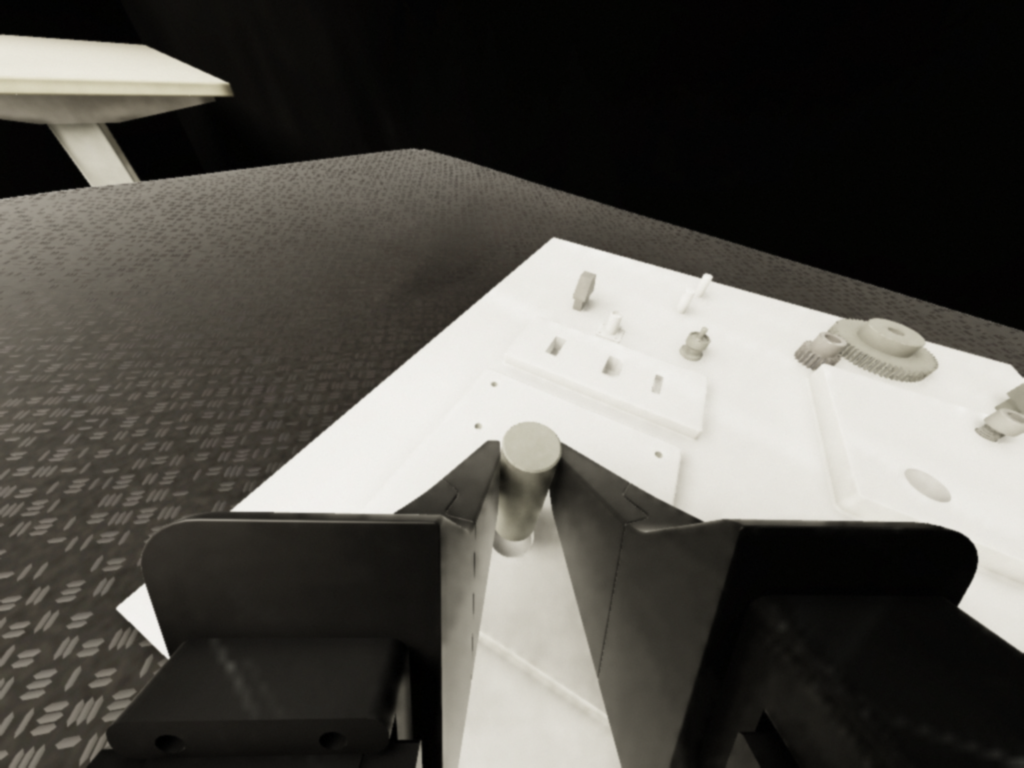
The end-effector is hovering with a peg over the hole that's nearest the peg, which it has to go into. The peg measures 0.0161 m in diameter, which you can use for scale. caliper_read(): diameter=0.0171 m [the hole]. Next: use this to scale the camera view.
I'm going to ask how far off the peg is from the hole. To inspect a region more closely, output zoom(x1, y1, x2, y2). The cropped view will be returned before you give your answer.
zoom(440, 410, 600, 570)
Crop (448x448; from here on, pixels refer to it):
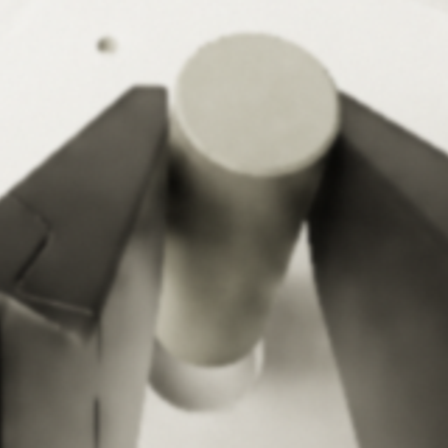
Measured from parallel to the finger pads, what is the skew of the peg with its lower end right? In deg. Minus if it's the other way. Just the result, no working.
-2
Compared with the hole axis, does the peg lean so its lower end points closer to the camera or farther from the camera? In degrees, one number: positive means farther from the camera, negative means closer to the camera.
1
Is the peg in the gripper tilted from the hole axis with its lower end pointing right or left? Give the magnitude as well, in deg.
left, 1°
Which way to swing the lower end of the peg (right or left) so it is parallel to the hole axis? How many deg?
right, 1°
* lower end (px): (208, 306)
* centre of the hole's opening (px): (200, 344)
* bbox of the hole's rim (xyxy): [137, 282, 262, 411]
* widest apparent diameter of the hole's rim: 130 px
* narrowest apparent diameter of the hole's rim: 124 px
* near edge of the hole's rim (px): (186, 410)
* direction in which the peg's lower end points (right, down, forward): [-0.09, 0.69, 0.72]
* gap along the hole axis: 7.5 mm
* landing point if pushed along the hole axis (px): (203, 328)
